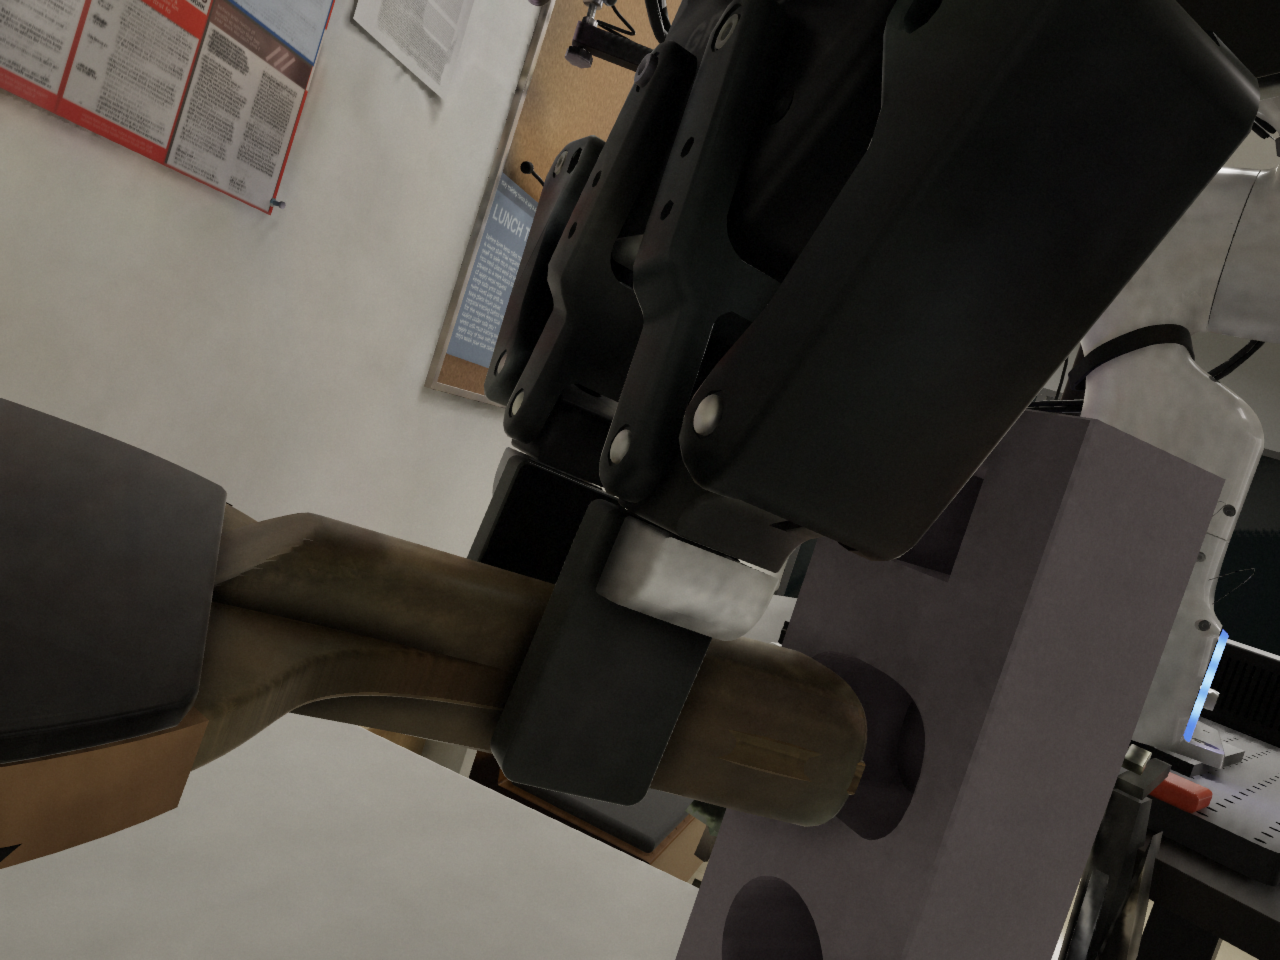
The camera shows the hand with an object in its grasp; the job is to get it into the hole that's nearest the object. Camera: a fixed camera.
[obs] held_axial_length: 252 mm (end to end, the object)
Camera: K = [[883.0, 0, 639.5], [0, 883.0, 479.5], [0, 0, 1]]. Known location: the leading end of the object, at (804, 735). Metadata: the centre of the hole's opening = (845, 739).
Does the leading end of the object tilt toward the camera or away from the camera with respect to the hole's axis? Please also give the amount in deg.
toward, 2 deg

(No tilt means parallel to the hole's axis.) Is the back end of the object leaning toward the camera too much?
No

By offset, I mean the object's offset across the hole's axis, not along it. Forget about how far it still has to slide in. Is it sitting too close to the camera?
No

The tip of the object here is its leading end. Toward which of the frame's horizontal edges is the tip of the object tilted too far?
Toward the bottom edge

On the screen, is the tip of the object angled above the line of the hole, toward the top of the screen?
No

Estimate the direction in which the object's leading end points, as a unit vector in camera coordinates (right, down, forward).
[0.85, 0.31, 0.42]

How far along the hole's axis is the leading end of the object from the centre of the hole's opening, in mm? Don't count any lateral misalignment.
8.1 mm

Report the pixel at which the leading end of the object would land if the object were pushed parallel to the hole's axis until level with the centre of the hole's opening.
(838, 740)

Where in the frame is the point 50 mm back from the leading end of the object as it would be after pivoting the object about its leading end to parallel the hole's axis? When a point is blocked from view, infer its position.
(553, 698)
